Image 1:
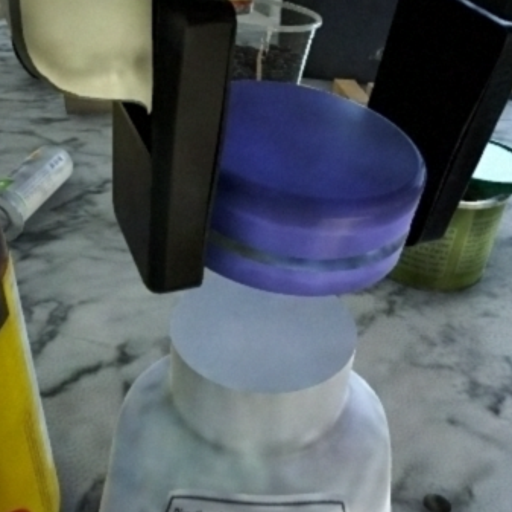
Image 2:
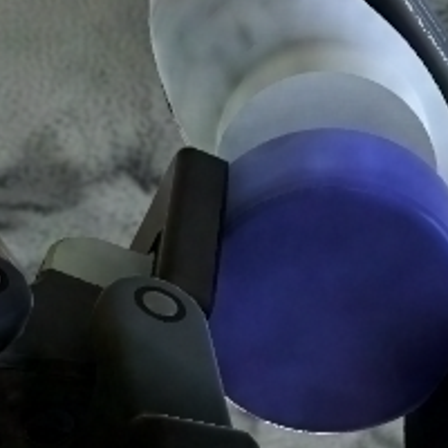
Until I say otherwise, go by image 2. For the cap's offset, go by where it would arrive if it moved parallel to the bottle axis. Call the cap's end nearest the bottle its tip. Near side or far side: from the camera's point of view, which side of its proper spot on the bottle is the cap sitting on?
Far side
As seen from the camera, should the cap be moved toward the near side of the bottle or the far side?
near
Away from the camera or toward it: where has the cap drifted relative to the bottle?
Away from it
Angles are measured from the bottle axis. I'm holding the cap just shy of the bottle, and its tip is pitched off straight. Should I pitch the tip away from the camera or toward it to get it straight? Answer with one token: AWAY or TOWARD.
AWAY
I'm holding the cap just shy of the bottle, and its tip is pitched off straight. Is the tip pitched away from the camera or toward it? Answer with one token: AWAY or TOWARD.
TOWARD
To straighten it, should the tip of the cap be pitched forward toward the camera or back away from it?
The tip should be pitched back away from the camera.
